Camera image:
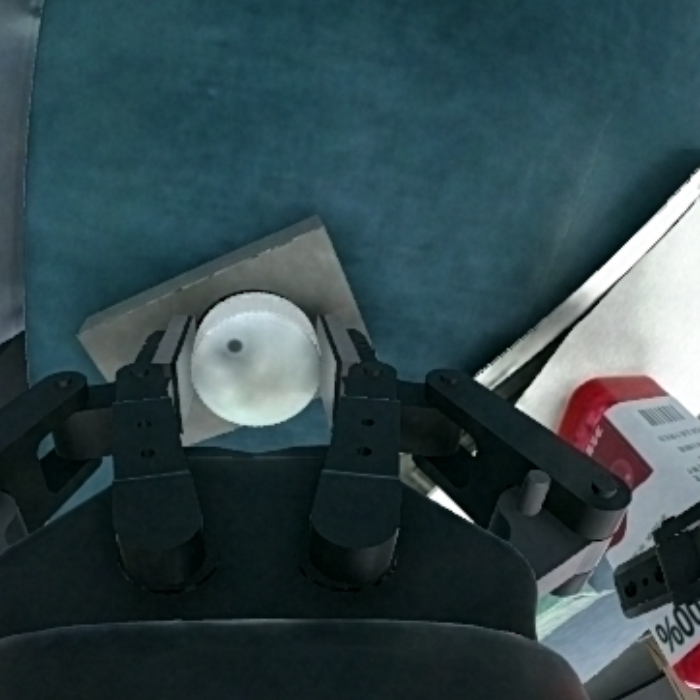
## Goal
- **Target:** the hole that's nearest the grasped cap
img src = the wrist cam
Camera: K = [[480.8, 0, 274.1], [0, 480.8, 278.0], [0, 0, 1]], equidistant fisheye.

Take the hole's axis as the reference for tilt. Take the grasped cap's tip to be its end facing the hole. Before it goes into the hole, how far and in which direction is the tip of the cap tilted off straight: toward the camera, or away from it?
5° away from the camera
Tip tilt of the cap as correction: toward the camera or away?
As correction, the tip should be tilted 5° toward the camera.
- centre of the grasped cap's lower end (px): (255, 348)
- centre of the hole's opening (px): (254, 345)
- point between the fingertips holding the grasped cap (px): (256, 349)
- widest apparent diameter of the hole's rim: 121 px
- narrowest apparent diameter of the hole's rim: 105 px
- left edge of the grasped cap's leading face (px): (195, 350)
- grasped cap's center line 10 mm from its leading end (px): (256, 362)
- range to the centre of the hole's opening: 16.5 cm
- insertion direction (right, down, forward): [-0.06, -0.37, 0.93]
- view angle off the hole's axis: 30°
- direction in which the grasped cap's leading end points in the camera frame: [-0.05, -0.30, 0.95]
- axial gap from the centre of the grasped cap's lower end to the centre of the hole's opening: 2.7 mm
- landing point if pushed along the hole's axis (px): (255, 344)
